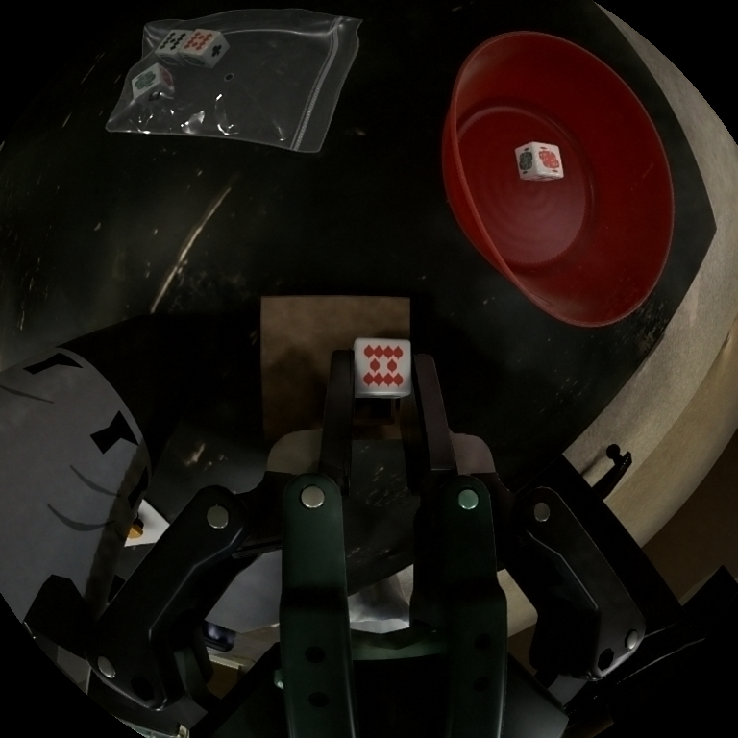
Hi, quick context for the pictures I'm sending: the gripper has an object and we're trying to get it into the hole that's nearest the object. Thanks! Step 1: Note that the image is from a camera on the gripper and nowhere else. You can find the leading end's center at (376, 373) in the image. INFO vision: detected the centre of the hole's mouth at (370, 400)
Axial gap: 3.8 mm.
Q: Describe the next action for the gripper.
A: Swing the object's back end 14 degrees down in the image, pivoting on its leading end. Move the object 1.4 mm left and 9.8 mm down in the image. Then slide it straight in.
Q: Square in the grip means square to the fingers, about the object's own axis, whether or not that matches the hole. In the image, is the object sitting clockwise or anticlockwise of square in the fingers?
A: anticlockwise
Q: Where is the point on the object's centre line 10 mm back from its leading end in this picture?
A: (380, 369)
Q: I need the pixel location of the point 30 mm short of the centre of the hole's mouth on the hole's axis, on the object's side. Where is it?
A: (383, 425)
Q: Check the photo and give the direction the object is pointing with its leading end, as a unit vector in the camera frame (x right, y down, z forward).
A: [-0.11, 0.15, 0.98]
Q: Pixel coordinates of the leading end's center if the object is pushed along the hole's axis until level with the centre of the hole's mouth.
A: (374, 372)
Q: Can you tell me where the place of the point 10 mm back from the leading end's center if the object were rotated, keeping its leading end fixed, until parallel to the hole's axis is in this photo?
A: (380, 377)
